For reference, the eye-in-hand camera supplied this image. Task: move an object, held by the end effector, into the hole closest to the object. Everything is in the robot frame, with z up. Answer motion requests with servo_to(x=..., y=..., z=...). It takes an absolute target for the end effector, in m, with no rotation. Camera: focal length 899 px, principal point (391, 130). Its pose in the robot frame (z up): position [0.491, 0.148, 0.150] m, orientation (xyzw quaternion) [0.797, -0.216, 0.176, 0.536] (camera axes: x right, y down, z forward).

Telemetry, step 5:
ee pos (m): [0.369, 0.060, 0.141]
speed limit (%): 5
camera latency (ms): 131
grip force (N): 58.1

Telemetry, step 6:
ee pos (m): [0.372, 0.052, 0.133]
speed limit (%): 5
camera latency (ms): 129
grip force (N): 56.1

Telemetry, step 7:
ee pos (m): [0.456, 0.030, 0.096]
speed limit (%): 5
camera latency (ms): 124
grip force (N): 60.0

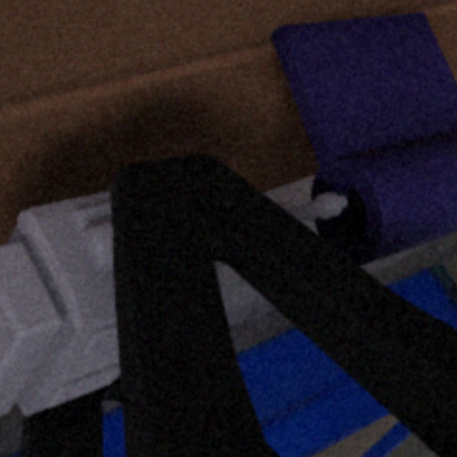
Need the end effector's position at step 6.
[0.372, 0.052, 0.133]
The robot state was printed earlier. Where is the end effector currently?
[0.456, 0.030, 0.096]
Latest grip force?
60.0 N
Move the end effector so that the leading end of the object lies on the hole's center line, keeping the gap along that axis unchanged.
servo_to(x=0.454, y=0.028, z=0.097)
